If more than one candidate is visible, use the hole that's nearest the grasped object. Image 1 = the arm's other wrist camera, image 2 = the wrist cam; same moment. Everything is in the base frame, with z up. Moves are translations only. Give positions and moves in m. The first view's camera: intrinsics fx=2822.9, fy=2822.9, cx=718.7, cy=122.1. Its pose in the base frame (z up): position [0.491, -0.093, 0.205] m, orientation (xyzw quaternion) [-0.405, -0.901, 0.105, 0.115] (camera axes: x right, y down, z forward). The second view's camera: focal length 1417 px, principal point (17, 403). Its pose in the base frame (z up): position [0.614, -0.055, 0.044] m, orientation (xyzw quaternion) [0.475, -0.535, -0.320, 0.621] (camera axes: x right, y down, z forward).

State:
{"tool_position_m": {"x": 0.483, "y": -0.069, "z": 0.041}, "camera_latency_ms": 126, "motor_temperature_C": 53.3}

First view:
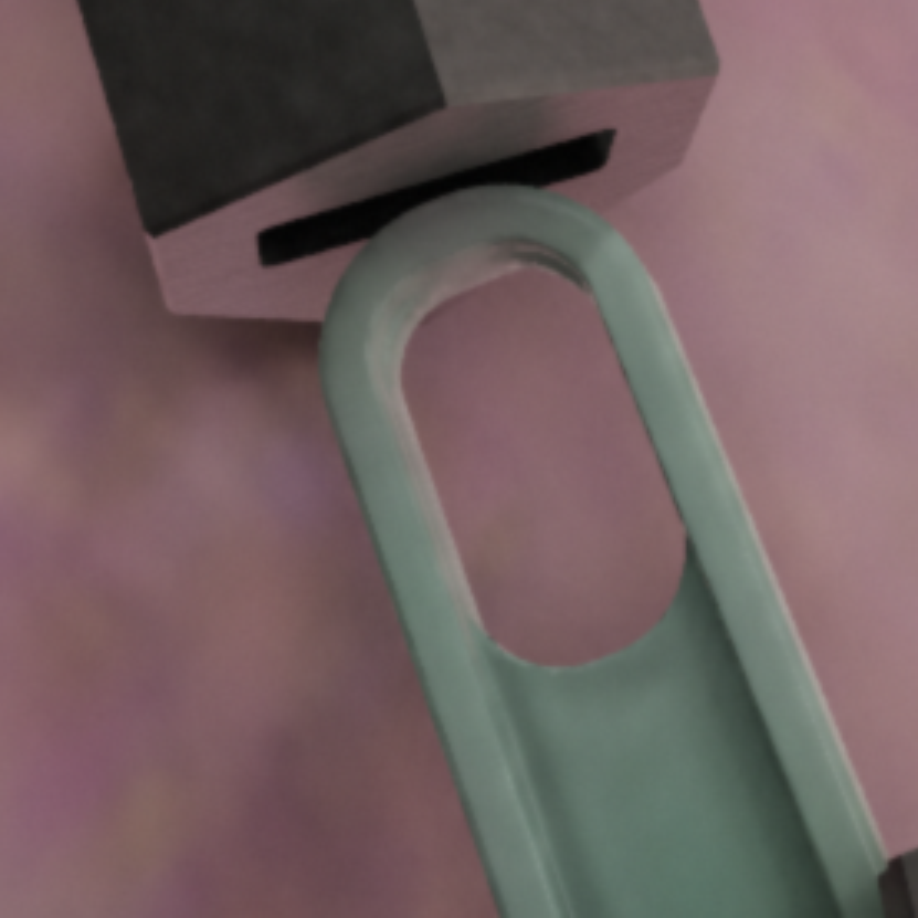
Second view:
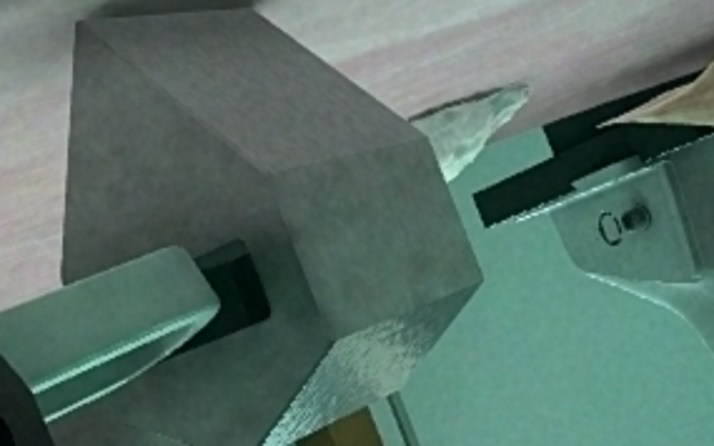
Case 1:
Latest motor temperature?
53.3 C

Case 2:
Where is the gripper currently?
{"x": 0.483, "y": -0.069, "z": 0.041}

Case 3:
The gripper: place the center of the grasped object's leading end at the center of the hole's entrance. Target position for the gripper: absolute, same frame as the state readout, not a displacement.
{"x": 0.483, "y": -0.070, "z": 0.042}
